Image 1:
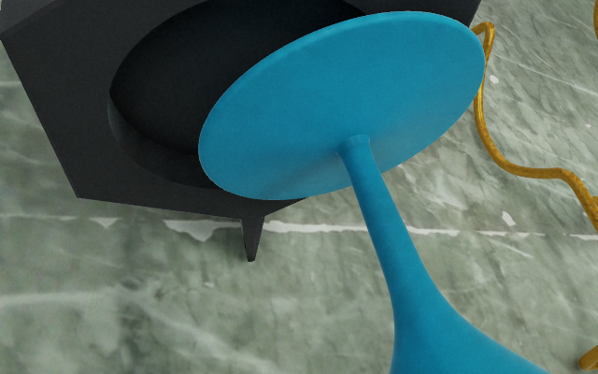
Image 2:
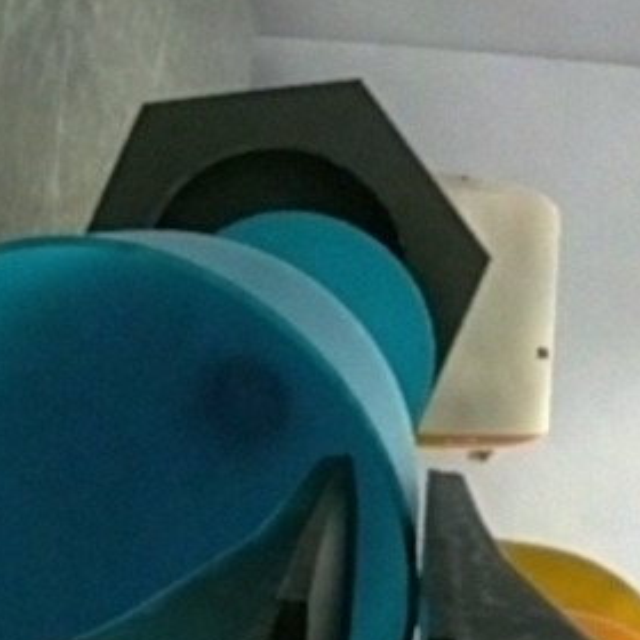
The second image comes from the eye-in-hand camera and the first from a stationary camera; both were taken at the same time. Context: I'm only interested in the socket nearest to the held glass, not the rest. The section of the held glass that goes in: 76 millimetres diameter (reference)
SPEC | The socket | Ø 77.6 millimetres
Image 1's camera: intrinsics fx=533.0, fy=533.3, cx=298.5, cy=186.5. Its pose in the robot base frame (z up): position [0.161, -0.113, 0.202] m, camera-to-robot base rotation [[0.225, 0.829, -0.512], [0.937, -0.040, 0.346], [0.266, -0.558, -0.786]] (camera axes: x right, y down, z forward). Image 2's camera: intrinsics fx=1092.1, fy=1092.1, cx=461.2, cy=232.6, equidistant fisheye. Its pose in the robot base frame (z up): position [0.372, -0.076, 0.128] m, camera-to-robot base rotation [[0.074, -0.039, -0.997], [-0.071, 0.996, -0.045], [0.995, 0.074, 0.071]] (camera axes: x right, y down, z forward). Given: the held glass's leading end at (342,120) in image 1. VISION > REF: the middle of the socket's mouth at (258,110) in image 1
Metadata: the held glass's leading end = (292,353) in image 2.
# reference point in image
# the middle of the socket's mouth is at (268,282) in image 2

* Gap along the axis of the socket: 11.3 mm
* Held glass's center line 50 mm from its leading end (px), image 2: (256,390)
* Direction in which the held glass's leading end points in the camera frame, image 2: [0.01, -0.06, 1.00]
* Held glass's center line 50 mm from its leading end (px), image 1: (417,303)
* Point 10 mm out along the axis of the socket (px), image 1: (265,139)
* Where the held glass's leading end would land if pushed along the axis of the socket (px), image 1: (331,88)
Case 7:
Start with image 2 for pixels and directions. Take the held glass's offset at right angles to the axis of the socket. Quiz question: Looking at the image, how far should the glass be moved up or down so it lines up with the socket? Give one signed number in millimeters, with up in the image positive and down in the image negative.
+19.1 mm
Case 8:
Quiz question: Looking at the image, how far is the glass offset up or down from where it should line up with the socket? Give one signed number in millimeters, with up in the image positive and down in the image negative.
-19.1 mm
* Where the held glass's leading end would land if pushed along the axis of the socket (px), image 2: (295,350)
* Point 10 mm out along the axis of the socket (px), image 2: (264,282)
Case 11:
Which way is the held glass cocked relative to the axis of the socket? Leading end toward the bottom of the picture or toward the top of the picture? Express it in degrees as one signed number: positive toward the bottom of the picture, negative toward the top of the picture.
-6
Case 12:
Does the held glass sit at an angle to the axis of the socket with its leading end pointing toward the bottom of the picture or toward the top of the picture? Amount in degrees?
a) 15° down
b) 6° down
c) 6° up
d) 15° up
c
